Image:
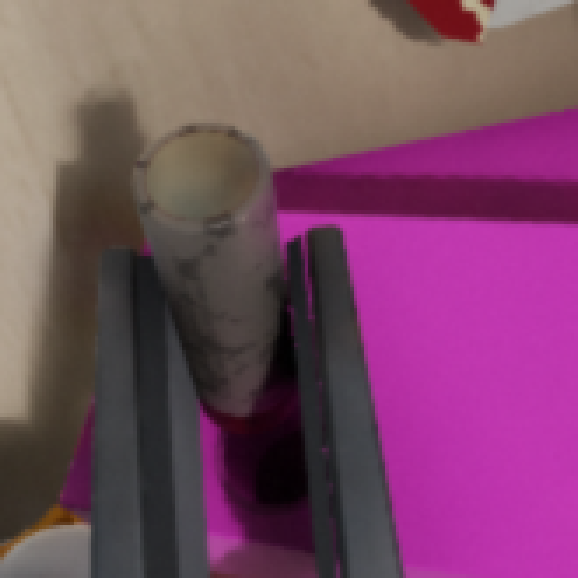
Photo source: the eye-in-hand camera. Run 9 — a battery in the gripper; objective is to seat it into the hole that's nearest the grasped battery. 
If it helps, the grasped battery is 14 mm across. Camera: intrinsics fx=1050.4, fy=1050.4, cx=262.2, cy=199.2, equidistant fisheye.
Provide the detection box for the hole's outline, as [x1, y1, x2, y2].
[224, 395, 336, 505]
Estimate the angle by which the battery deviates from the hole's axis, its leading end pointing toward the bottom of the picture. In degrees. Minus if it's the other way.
2
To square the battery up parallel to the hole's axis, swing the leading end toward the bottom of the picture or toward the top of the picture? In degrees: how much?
Up, 2°
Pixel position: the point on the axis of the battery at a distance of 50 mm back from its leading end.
(200, 174)
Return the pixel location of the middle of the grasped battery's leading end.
(250, 393)
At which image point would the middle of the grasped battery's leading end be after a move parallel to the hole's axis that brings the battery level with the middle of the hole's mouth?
(273, 421)
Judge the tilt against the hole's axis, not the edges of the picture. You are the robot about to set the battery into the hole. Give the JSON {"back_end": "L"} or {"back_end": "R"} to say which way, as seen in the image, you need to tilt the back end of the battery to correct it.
{"back_end": "L"}
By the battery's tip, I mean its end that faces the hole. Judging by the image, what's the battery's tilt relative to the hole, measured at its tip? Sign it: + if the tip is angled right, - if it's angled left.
-14°
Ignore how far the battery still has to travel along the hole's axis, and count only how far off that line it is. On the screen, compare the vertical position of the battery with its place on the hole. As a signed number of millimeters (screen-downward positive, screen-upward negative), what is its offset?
-5 mm
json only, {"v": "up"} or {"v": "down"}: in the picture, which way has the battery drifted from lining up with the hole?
{"v": "up"}
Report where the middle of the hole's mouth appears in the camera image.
(279, 449)
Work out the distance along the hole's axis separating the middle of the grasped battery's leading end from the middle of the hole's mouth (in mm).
11 mm
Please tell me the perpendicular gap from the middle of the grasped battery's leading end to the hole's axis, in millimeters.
5 mm
